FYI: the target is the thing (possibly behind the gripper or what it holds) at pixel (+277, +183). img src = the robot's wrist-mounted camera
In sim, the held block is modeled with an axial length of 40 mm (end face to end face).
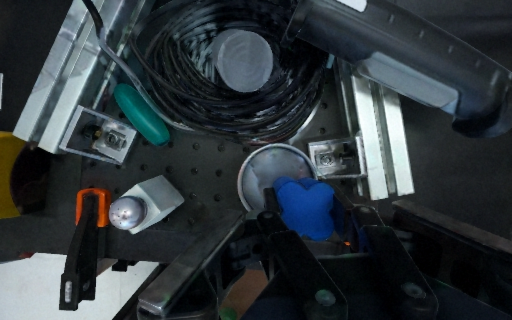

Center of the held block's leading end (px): [294, 200]
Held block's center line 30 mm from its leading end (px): [302, 208]
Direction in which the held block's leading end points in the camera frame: [-0.02, -0.01, 1.00]
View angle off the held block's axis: 13.9 degrees
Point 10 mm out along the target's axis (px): [279, 185]
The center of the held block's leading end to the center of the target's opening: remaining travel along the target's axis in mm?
Unclear from nearly end-on: probably 0 to 21 mm. A look from the side would help.
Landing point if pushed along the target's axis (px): [293, 199]
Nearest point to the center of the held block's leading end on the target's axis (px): [278, 184]
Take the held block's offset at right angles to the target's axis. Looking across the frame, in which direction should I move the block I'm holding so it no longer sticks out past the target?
To the left.
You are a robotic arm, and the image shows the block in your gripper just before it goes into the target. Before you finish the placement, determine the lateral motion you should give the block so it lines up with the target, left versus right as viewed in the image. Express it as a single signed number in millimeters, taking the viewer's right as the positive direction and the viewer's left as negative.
-13 mm
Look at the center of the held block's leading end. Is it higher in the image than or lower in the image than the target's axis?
Lower
